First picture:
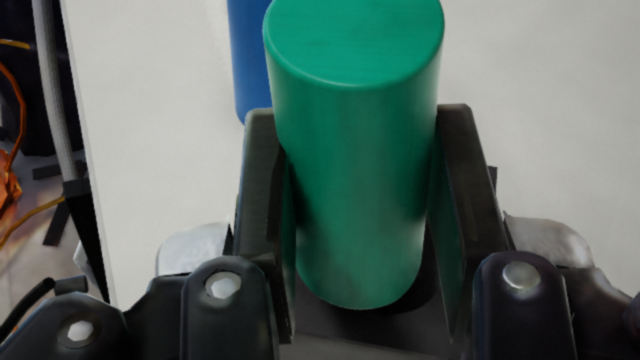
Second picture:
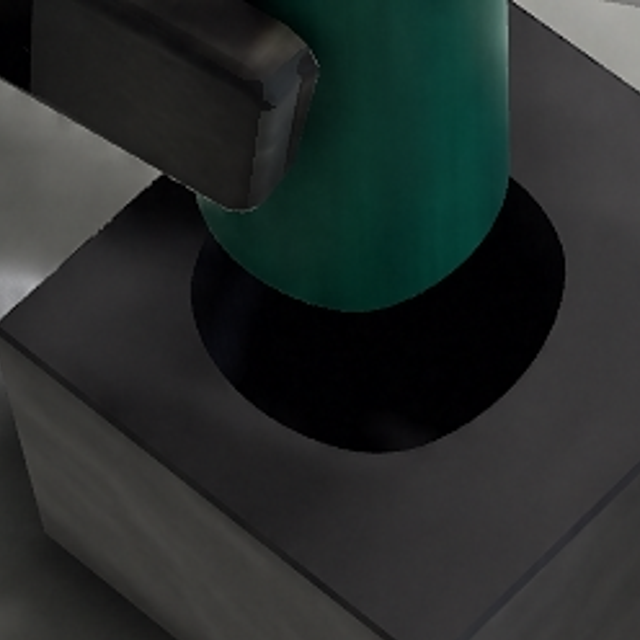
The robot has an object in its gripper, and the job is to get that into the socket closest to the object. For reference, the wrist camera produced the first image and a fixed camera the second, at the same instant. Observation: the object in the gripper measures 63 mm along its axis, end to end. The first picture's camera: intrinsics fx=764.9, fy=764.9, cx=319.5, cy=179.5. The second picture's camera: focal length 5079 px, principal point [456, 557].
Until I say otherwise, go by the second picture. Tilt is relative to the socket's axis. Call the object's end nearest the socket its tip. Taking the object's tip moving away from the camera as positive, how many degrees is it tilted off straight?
-3°
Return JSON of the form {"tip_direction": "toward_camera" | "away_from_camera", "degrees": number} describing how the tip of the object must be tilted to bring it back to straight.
{"tip_direction": "away_from_camera", "degrees": 3}
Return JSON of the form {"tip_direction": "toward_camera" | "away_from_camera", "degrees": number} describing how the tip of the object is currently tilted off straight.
{"tip_direction": "toward_camera", "degrees": 3}
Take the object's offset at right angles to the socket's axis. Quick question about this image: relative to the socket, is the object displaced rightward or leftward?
It's displaced leftward.
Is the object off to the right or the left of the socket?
It's off to the left.
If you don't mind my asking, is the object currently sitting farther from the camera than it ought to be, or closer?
farther
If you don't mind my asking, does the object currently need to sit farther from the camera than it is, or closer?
closer
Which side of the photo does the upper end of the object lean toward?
The right.
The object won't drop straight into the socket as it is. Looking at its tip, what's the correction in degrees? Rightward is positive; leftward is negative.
+3°
